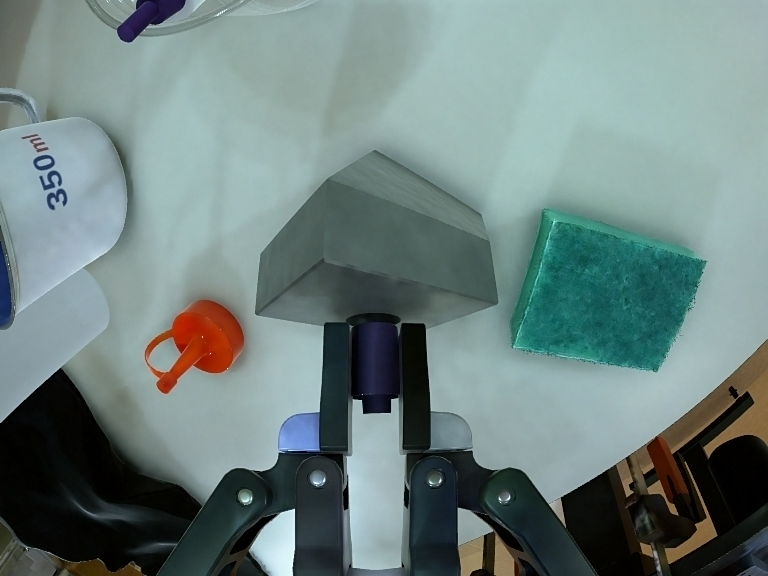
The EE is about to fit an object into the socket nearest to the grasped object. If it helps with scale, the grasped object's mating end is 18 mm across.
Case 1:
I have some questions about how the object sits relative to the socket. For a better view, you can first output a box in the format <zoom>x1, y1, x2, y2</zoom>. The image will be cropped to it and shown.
<zoom>290, 280, 450, 440</zoom>
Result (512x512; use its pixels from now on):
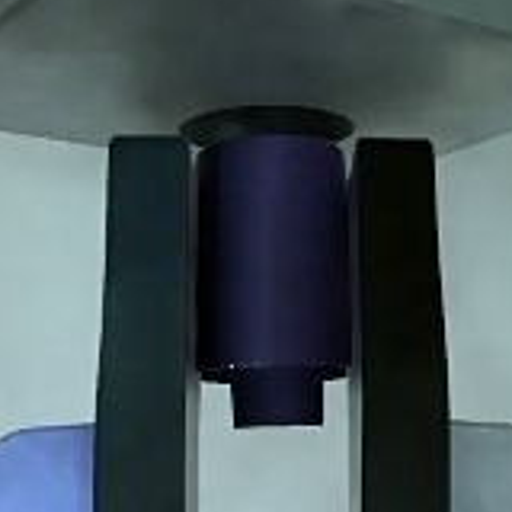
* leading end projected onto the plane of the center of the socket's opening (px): [269, 125]
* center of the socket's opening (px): [266, 131]
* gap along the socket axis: 3.2 mm
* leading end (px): [269, 154]
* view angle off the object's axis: 74 deg
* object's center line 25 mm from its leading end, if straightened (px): [275, 397]
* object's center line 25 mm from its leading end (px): [277, 396]
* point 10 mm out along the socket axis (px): [268, 223]
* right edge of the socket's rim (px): [354, 129]
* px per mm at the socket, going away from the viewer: 2.6
